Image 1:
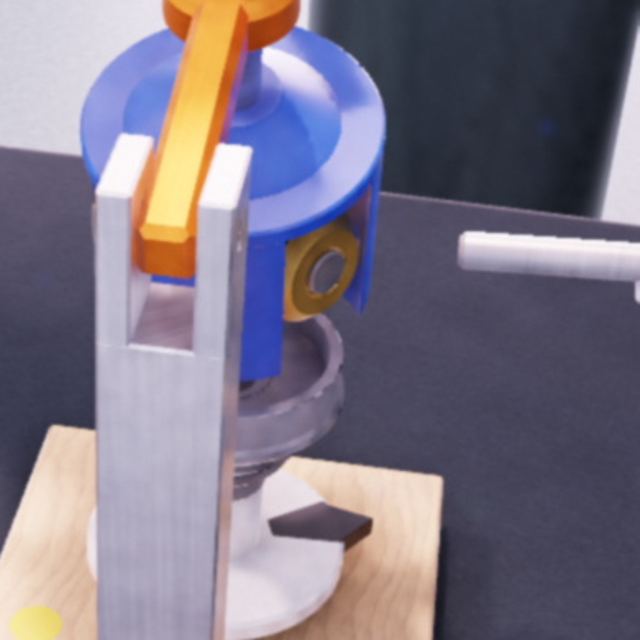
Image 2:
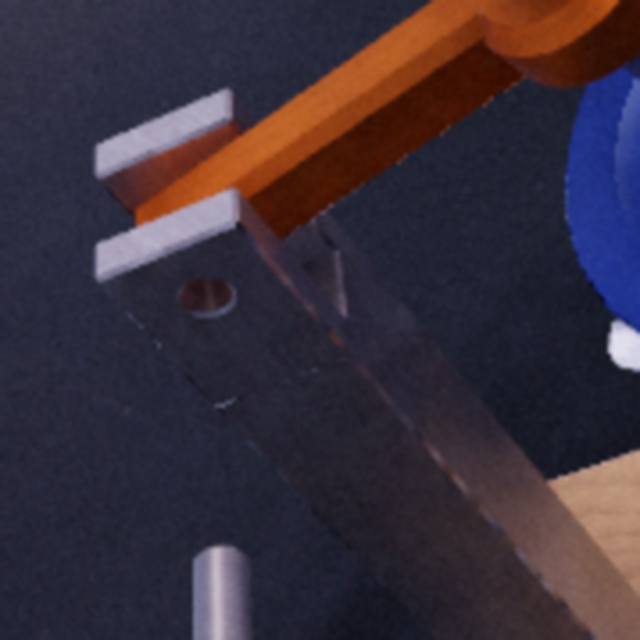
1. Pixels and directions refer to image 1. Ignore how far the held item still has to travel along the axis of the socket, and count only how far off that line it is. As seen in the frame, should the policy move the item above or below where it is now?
Below

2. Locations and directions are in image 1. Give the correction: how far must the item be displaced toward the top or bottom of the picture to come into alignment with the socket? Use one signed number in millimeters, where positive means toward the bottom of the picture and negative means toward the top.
+0.7 mm

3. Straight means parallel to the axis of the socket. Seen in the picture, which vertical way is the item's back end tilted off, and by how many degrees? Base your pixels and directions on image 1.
Up, 3°

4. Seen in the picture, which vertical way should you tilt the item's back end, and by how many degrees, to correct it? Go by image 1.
Down, 3°

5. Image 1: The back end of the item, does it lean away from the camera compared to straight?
No

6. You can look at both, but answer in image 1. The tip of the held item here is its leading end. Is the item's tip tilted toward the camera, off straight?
No.
